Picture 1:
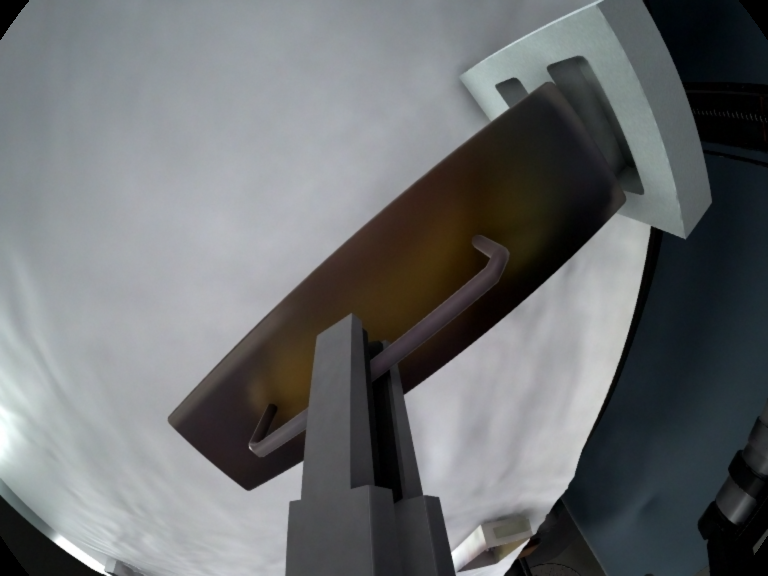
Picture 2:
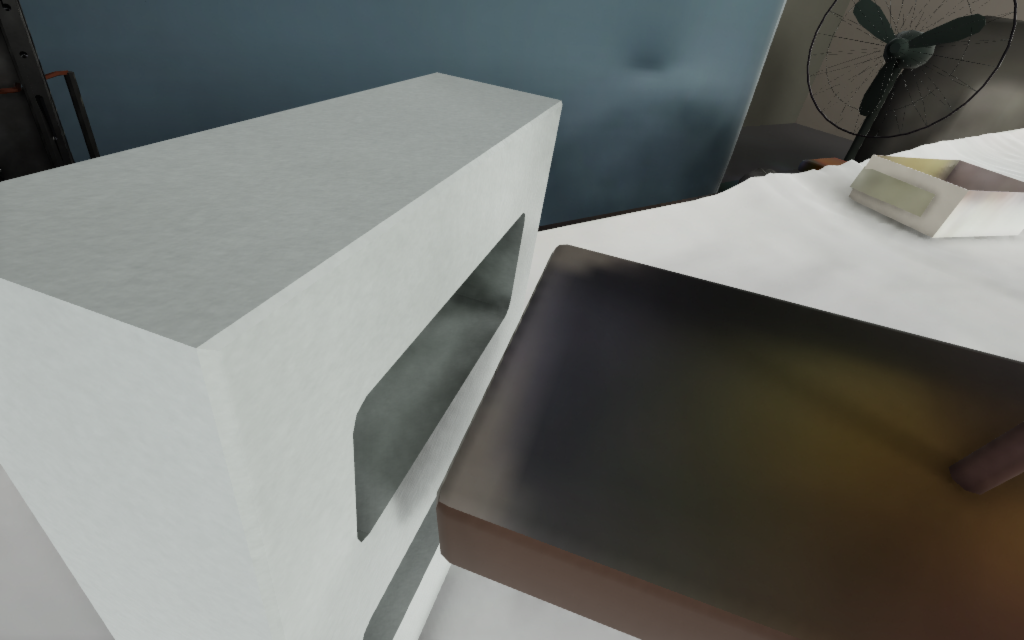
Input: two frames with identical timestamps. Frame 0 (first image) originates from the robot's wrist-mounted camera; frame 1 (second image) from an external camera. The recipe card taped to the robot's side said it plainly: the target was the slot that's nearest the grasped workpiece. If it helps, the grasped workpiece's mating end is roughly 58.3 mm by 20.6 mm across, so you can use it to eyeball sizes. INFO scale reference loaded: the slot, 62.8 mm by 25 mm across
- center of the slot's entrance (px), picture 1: [600, 128]
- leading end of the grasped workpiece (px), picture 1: [582, 143]
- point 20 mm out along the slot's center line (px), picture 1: [571, 153]
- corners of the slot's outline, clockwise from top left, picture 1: [544, 66], [583, 53], [646, 196], [606, 186]
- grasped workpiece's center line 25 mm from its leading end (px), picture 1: [545, 175]
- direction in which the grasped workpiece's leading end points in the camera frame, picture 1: [0.76, -0.64, -0.15]
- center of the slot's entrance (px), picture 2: [461, 341]
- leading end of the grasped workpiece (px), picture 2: [504, 376]
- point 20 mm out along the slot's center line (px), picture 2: [578, 379]
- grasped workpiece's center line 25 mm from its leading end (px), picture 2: [647, 421]
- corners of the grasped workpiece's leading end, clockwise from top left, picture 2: [555, 239], [544, 309], [435, 559], [428, 500]
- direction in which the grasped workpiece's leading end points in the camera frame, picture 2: [-0.94, -0.28, 0.19]
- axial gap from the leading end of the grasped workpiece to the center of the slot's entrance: 7.6 mm
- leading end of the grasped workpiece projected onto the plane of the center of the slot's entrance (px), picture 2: [464, 363]
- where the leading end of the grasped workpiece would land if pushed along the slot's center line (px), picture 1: [592, 134]
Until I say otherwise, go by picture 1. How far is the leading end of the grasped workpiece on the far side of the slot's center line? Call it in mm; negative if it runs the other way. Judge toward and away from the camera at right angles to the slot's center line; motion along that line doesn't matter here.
7.4
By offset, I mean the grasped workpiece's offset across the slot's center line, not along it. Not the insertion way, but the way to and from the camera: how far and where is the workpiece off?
7.4 mm too far from the camera
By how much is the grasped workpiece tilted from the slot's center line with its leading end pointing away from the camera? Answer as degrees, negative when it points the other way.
1.2
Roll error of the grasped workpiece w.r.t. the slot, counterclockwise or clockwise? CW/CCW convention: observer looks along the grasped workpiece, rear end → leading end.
counterclockwise
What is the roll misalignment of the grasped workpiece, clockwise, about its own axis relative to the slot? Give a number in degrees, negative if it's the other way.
-11.8
